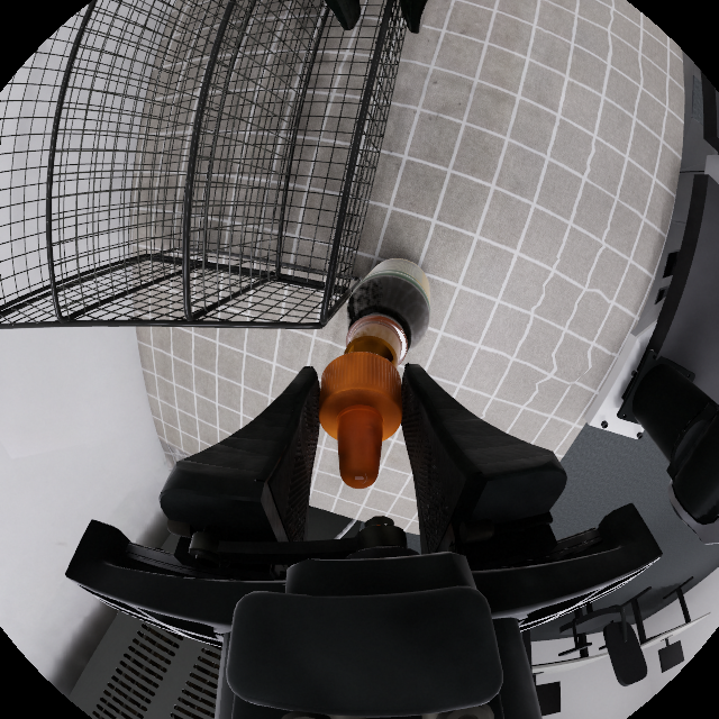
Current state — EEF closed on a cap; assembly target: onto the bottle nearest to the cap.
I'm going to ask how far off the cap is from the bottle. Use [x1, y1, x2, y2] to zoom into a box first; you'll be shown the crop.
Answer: [200, 330, 450, 580]
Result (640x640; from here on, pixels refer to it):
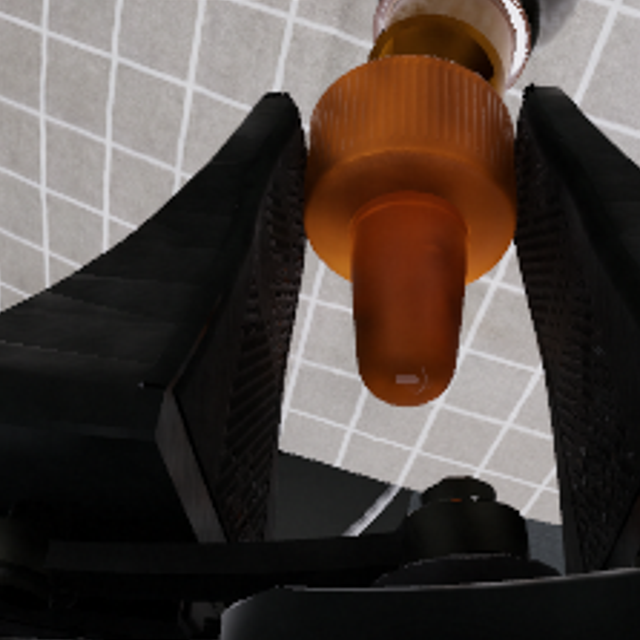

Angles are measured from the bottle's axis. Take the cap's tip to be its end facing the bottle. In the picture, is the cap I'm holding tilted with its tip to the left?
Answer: Yes

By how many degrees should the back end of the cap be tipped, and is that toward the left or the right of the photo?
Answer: 12°, toward the left.

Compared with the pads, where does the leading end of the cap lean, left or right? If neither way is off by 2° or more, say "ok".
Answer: right

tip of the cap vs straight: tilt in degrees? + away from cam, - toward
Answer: -5°

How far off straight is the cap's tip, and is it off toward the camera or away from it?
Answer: 5°, toward the camera

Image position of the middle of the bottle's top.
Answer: (434,80)

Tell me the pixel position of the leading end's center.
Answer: (411,138)

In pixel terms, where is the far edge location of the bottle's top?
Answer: (413,136)

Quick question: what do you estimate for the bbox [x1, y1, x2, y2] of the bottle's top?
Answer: [366, 14, 505, 141]

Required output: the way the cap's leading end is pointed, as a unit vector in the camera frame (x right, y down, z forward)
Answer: [0.02, -0.58, 0.82]

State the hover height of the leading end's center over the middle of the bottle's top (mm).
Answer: 20 mm

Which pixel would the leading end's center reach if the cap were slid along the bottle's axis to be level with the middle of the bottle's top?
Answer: (433,81)
